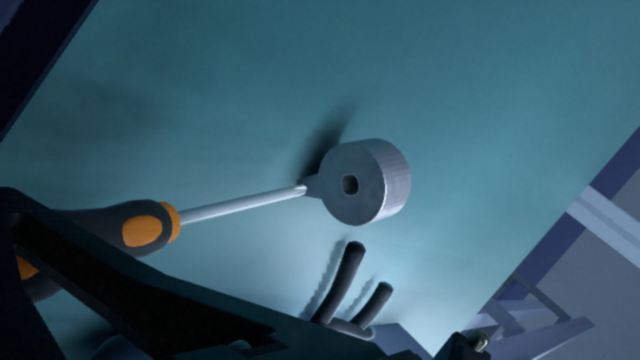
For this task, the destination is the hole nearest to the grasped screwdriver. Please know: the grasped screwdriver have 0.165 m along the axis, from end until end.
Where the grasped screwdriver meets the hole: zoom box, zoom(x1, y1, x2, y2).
zoom(230, 120, 390, 280)
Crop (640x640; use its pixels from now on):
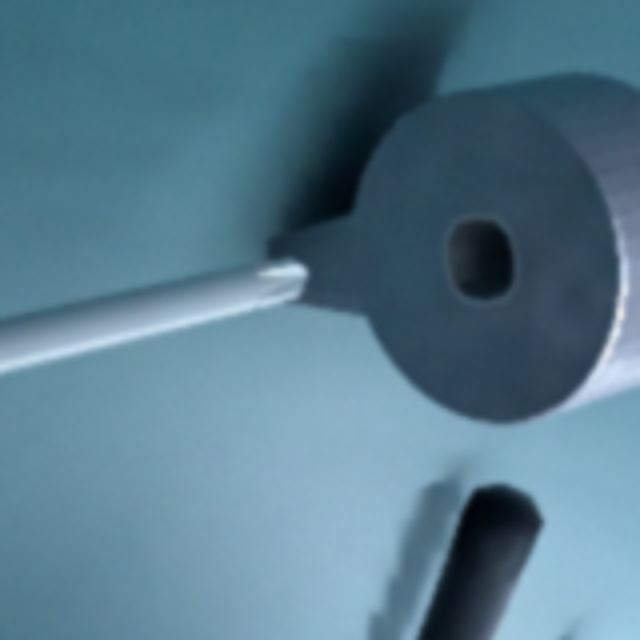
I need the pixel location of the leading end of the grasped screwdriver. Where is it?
[301, 274]
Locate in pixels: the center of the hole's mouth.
[480, 259]
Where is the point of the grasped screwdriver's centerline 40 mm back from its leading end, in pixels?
[63, 330]
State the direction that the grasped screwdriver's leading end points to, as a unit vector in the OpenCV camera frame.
[0.47, -0.10, 0.88]
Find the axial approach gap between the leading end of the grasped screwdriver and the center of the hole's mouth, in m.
0.0192 m
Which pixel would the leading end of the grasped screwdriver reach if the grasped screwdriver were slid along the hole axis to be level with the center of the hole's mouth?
[424, 244]
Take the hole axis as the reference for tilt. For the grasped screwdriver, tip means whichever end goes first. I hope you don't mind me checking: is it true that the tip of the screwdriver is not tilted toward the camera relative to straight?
Yes
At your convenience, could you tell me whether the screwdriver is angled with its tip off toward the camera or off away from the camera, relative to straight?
Away
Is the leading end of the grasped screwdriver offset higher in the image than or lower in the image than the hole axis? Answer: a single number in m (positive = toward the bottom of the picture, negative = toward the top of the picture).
-0.0028
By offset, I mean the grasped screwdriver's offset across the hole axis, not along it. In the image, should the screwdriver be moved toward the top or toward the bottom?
Bottom
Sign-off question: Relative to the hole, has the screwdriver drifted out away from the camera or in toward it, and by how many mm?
Out away from the camera, 6.3 mm
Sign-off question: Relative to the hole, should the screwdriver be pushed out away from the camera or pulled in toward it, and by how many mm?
In toward the camera, 6.3 mm
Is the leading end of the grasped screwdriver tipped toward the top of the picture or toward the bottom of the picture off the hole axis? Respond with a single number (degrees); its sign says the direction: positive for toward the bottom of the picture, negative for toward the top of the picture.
0
